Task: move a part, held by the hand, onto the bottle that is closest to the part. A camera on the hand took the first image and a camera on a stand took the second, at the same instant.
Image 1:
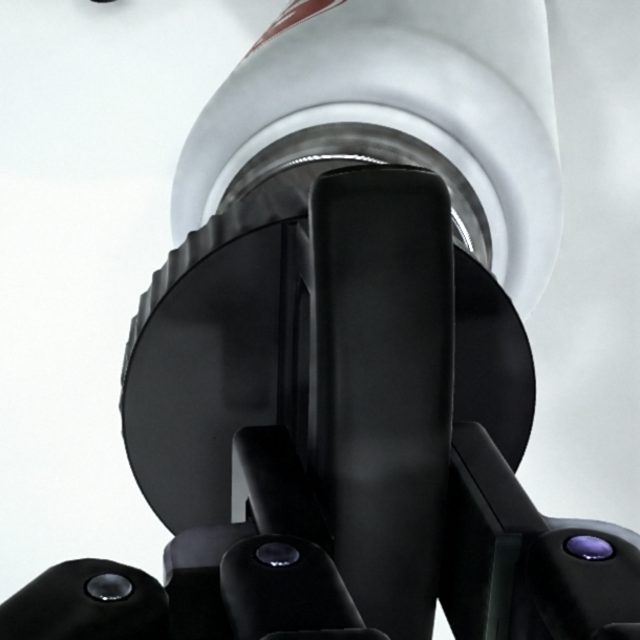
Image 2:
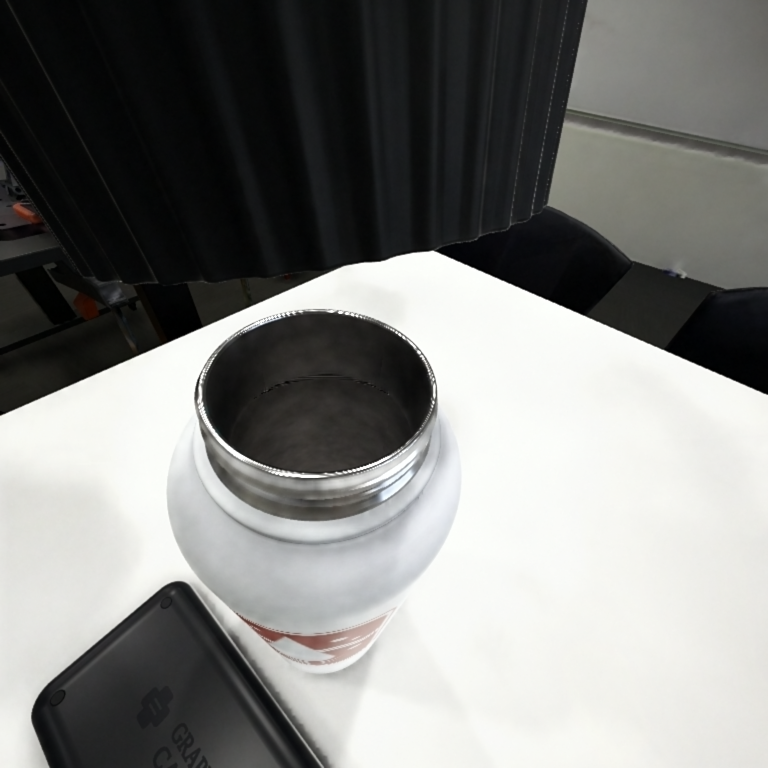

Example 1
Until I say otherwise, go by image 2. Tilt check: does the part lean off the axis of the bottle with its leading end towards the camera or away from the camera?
Towards
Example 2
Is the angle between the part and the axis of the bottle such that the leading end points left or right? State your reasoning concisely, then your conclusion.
Leading end at (323, 218)
20 mm back along its center line: (292, 52)
If it were straight, that would be at (322, 48)
The difference has a component of 31.1 px left
At about 8.09 px/mm, that's 31.1 / 8.09 = 3.8 mm
Its back end leans asin(3.8 / 20) = 11° that way, so its leading end points right
=> Right
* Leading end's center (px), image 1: (309, 367)
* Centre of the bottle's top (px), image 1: (337, 286)
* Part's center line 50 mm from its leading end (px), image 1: (355, 492)
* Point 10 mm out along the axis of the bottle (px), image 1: (330, 306)
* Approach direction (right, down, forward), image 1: [0.29, -0.48, 0.83]
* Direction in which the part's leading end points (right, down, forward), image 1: [0.03, -0.39, 0.92]
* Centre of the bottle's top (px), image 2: (324, 372)
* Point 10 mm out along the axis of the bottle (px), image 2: (323, 341)
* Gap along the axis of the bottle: 36.5 mm
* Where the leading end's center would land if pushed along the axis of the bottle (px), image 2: (325, 373)
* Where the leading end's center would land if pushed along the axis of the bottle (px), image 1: (335, 287)
